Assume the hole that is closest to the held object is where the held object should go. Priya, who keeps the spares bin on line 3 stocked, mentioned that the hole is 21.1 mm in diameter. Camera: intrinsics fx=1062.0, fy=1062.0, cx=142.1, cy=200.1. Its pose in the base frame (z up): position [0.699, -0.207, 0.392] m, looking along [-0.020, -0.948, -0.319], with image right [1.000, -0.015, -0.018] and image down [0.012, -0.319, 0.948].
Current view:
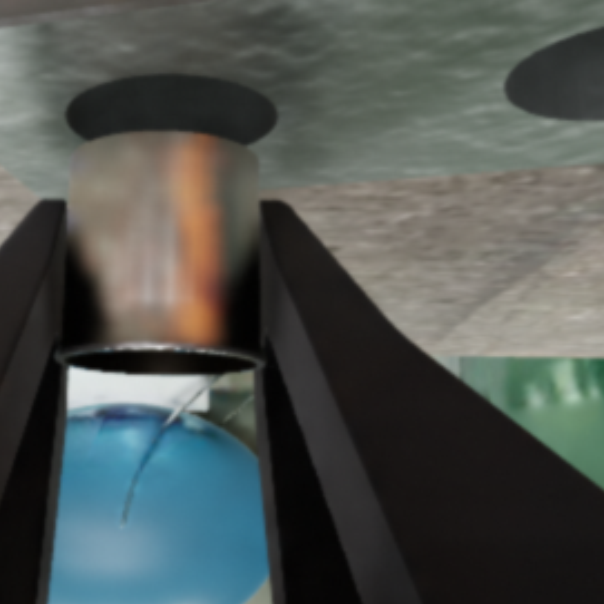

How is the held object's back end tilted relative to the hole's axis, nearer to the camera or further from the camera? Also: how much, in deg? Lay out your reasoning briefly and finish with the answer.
If it were straight, the held object would be seen about 69° from end-on
It's seen about 72° from end-on
Its back end leans 72 - 69 = 3° further from the camera, so its leading end points nearer to the camera
So: Further, 3°

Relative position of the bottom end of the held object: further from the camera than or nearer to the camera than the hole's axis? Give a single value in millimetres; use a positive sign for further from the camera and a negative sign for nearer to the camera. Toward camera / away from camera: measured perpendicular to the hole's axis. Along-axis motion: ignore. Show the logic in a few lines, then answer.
Leading end at [164, 161], hole at [171, 119]
Gap along the axis ≈ 3.3 mm
Pushed straight in, it lands at [165, 131]
Its miss has a component of 11.7 px further from the camera
Scale that way ≈ 3.82 px/mm
Offset = 11.7 / 3.82 = 3.1 mm
So: 3.1

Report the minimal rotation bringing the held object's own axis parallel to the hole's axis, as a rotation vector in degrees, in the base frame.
[-3, 0, 0]

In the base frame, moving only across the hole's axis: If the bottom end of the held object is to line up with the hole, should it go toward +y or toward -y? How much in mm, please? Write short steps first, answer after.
Move to the right ≈ 0.6 mm, along [1.00, 0.00, 0.00]
Move further from the camera ≈ -3.1 mm, along [0.00, -1.00, 0.00]
y: 0.6 × 0.0 + -3.1 × -1.0 = 3.1 mm
So: +y, 3.1 mm

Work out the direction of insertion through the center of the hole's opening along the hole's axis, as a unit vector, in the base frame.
[0.00, 0.00, -1.00]

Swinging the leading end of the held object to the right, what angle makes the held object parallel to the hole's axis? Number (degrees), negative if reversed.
0

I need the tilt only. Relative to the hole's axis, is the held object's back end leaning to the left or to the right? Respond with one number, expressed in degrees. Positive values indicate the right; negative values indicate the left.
0
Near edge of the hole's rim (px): [172, 74]
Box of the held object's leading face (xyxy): [70, 129, 259, 188]
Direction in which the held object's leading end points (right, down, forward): [0.03, -0.96, 0.27]
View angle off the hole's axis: 67°
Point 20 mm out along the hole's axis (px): [169, 317]
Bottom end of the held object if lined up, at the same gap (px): [170, 150]
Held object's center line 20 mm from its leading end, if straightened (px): [162, 358]
